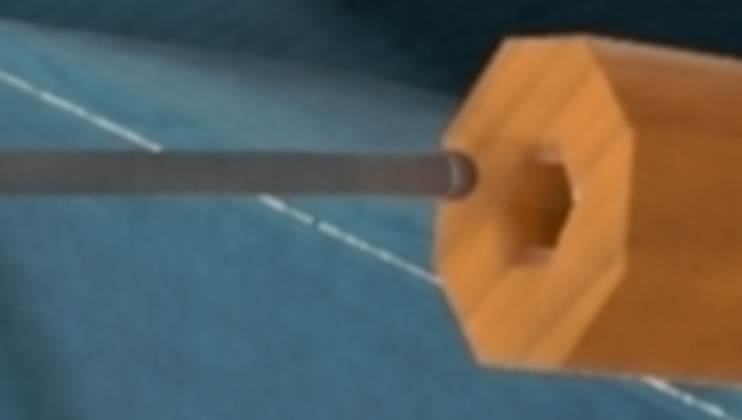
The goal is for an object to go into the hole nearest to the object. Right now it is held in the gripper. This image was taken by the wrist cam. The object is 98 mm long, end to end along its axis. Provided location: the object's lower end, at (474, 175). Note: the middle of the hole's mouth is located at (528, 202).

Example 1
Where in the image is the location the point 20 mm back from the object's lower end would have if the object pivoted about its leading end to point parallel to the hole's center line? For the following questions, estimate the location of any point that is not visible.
(216, 143)

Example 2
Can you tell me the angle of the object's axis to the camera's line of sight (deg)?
55

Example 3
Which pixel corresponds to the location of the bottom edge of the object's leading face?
(473, 201)

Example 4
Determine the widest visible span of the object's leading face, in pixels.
52

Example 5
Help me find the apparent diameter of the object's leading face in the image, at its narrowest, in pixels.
30

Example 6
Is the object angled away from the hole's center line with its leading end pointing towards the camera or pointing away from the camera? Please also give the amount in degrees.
1 degree away

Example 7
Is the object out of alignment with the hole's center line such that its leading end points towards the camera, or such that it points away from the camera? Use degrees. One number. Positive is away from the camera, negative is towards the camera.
1

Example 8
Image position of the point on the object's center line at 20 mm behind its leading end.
(216, 173)

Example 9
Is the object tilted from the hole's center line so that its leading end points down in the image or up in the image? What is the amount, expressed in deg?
6 degrees up

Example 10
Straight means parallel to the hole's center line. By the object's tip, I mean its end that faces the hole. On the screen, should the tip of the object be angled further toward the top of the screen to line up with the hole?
No

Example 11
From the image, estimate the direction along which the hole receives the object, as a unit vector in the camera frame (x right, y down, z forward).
[0.75, 0.07, 0.66]

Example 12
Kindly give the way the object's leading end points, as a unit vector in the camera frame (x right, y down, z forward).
[0.75, -0.03, 0.66]

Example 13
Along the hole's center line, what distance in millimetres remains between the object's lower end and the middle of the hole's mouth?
0.9 mm

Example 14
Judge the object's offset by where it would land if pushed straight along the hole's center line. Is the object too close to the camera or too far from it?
Too far

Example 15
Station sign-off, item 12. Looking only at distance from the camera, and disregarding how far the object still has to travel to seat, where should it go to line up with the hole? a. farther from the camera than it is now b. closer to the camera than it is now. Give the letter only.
b
